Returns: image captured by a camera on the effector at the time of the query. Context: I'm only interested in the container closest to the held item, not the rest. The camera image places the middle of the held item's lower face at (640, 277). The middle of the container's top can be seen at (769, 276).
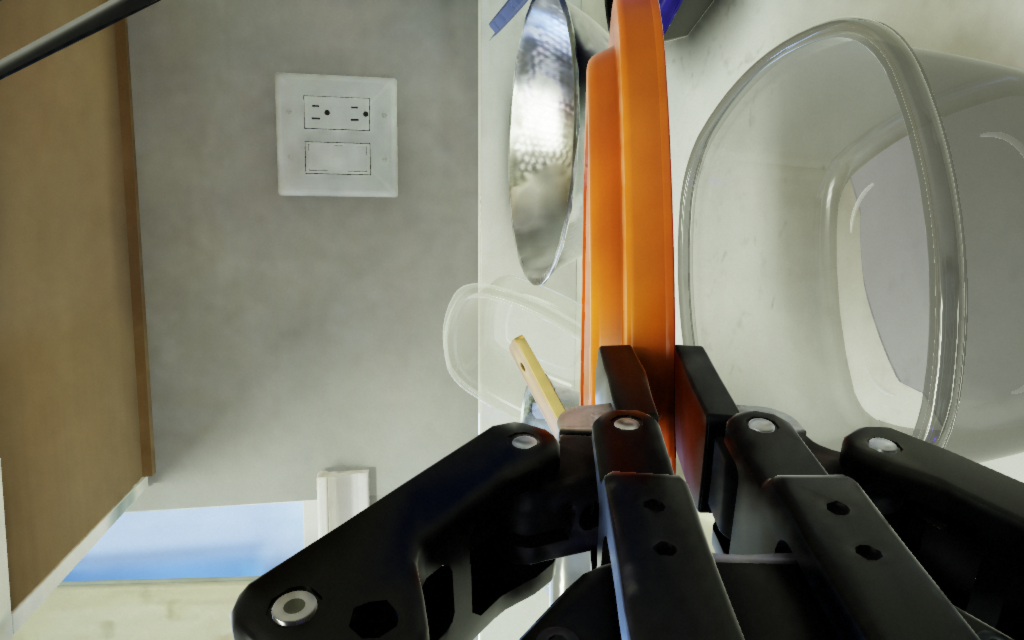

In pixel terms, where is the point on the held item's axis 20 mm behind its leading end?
(582, 277)
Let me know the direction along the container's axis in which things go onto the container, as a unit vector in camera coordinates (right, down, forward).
[0.98, -0.02, 0.19]
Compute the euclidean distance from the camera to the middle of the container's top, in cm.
29.3 cm
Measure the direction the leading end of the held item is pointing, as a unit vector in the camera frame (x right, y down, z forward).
[1.00, 0.01, -0.08]
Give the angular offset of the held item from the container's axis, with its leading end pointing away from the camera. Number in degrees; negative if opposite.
-16
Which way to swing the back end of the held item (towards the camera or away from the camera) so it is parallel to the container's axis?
Towards
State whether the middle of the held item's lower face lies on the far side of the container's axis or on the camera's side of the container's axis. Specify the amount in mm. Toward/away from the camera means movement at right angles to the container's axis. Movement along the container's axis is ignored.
Camera's side, 15.6 mm
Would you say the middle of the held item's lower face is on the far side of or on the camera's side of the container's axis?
Camera's side
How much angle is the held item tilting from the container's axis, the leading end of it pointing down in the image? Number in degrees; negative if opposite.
1
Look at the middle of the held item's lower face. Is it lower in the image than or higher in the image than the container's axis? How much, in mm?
Lower, 0.3 mm
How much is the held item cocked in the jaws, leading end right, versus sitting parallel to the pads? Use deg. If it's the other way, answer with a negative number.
86
